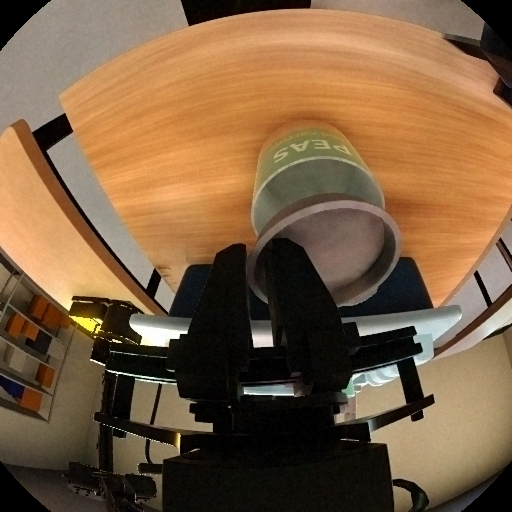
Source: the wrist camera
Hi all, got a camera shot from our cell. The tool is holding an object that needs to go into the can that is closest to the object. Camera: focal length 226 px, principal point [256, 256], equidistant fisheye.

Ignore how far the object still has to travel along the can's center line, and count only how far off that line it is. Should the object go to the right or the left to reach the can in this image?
The right

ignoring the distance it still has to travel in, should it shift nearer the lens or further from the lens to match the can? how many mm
nearer the lens, 6.6 mm

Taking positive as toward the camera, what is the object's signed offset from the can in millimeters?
-6.6 mm

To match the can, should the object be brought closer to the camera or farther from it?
Closer

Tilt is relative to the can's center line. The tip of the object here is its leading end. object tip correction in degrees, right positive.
7.0

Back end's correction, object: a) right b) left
b

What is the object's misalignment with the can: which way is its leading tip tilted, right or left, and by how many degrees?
Left, 7.0 degrees
